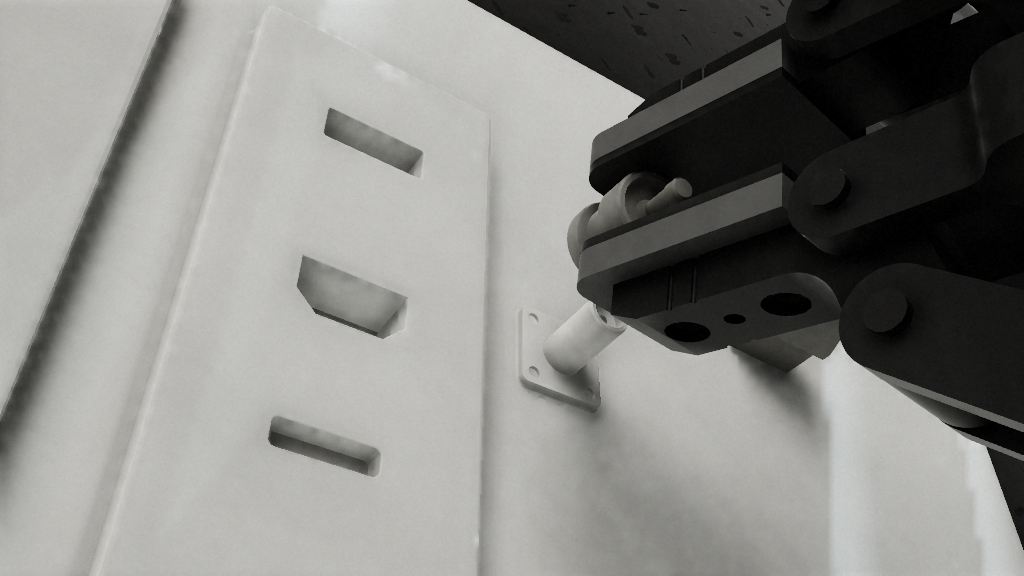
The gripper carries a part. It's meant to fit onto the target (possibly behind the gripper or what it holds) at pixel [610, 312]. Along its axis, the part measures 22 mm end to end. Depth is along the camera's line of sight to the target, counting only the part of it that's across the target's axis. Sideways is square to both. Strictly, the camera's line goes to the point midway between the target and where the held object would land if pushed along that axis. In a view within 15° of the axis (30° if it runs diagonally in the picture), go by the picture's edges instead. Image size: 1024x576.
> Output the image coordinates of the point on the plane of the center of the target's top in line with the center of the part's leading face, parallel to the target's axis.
[559, 293]
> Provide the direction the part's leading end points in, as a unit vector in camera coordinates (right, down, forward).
[-0.44, 0.38, 0.81]
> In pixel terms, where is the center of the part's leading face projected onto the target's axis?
[657, 271]
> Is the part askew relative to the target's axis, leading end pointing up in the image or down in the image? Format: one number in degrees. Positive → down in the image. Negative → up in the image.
-3.9
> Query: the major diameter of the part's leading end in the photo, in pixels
90
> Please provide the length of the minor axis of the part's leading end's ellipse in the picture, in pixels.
68
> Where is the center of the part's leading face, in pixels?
[605, 250]
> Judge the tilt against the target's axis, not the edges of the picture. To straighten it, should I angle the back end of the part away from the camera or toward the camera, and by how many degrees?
Away from the camera, 14.9 degrees
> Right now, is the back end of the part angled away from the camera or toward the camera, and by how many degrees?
Toward the camera, 14.9 degrees
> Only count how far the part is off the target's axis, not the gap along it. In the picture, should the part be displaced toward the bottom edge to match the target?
Yes
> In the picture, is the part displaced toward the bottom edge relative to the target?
No
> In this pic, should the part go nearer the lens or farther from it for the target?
Farther
